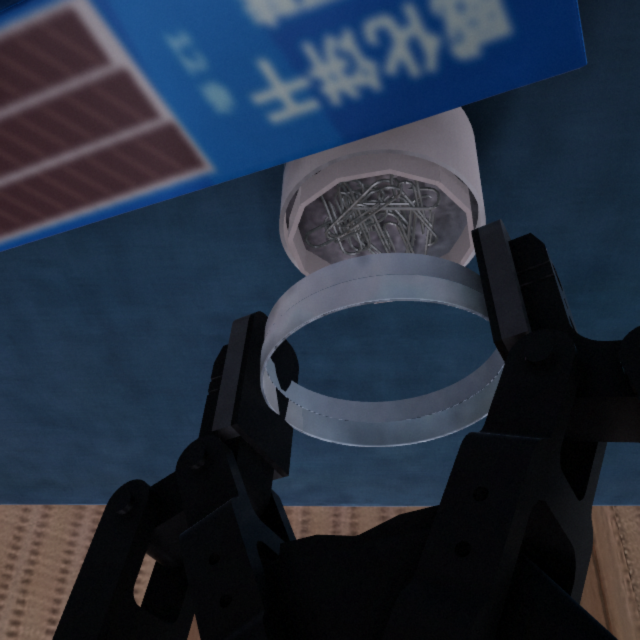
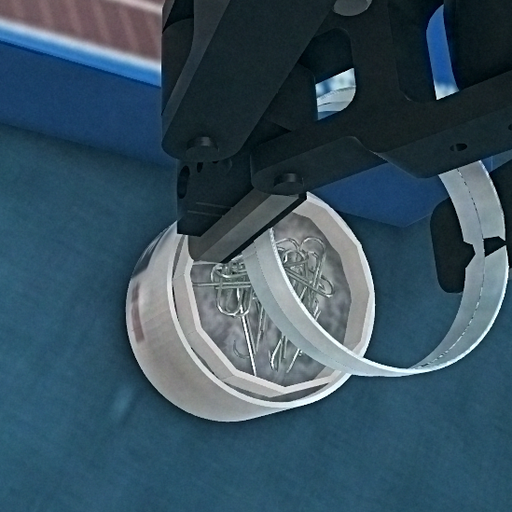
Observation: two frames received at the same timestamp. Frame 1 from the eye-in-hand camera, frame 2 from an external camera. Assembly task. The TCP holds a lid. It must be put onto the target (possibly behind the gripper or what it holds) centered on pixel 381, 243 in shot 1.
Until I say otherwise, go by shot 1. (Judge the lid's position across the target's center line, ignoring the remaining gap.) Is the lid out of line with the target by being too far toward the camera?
Yes

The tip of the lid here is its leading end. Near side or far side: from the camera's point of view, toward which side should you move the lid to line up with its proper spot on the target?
Far side

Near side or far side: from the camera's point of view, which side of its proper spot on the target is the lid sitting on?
Near side

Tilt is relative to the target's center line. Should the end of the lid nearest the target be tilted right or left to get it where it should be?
right

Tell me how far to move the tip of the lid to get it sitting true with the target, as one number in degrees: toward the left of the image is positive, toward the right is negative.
-4°
